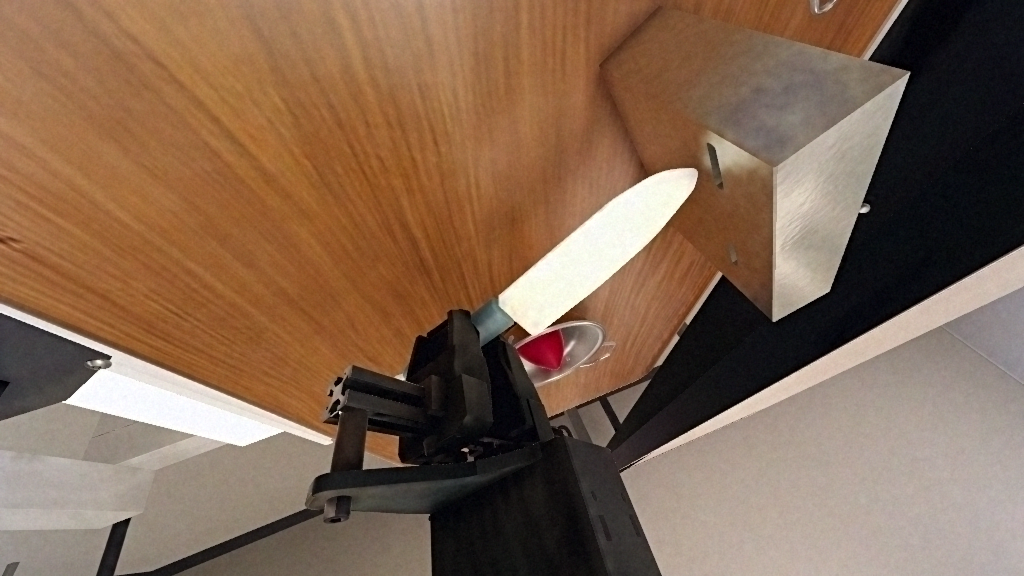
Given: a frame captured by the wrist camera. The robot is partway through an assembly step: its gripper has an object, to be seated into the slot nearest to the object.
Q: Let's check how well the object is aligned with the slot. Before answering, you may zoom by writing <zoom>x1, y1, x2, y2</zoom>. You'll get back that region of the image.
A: <zoom>510, 50, 790, 330</zoom>
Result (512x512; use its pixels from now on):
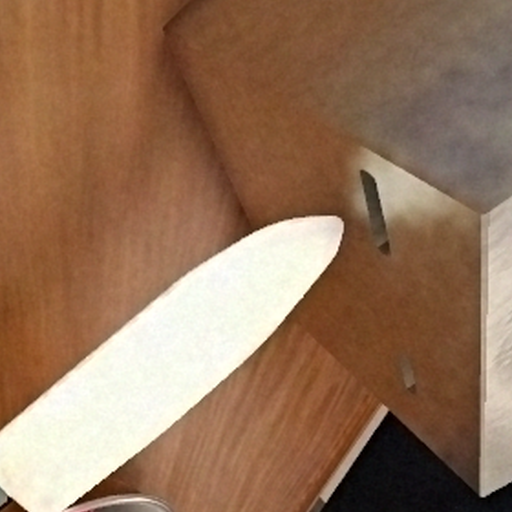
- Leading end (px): [341, 221]
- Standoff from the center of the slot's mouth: 2 mm
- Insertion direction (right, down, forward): [0.74, -0.59, -0.31]
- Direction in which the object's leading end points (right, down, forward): [0.75, -0.59, -0.31]
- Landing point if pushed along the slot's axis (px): [351, 214]
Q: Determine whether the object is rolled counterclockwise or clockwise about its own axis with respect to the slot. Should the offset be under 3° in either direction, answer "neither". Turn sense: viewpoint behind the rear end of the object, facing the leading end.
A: Counterclockwise
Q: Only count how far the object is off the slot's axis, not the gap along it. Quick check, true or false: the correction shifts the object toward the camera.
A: True
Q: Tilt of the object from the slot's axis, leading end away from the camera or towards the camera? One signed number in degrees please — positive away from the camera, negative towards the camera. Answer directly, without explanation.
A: 1
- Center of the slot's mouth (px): [376, 216]
